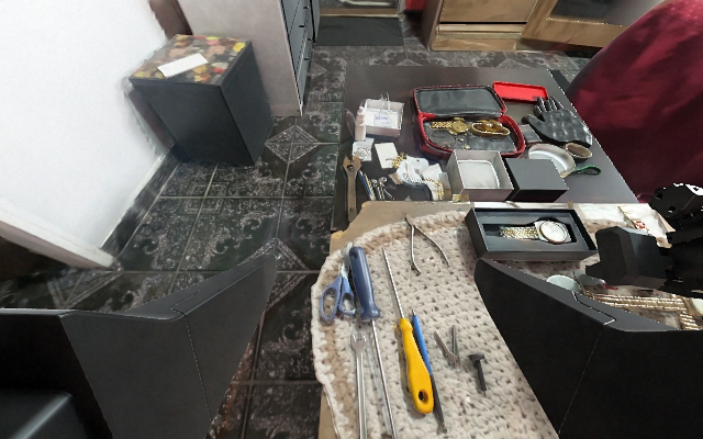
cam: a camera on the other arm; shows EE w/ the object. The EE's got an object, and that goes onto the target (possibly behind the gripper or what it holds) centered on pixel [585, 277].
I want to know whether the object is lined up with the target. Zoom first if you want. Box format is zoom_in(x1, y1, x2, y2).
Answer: zoom_in(550, 230, 660, 340)
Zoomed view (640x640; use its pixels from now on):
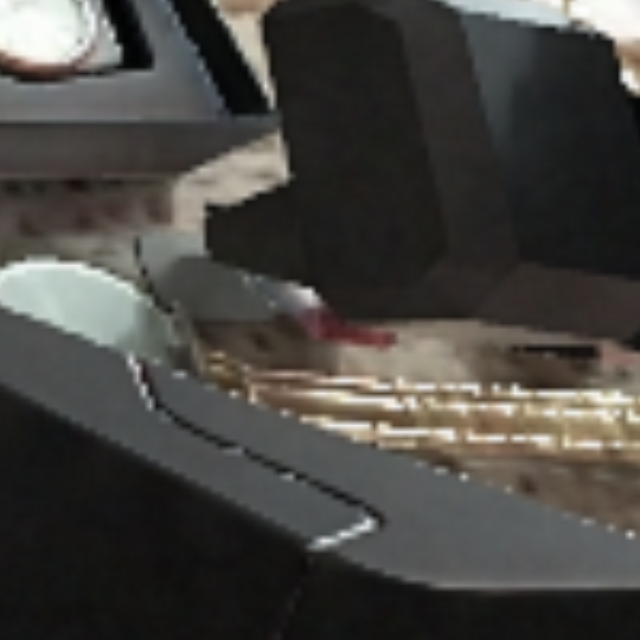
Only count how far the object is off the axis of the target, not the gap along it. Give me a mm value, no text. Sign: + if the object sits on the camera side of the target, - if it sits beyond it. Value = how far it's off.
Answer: -4.2
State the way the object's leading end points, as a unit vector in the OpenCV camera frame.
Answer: [-0.22, 0.73, 0.65]
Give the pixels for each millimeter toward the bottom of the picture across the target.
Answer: 4.8
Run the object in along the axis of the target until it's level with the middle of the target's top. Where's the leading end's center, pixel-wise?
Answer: (240, 294)
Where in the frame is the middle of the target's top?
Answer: (207, 275)
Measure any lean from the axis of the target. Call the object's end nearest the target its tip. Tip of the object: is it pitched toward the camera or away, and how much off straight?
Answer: Toward, 19°
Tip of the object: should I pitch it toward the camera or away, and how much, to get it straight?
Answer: Away, 19°
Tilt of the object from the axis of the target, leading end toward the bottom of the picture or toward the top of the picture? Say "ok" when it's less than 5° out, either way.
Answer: down
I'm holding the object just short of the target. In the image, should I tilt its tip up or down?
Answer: Up
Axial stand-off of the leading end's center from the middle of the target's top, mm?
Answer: 14.8 mm
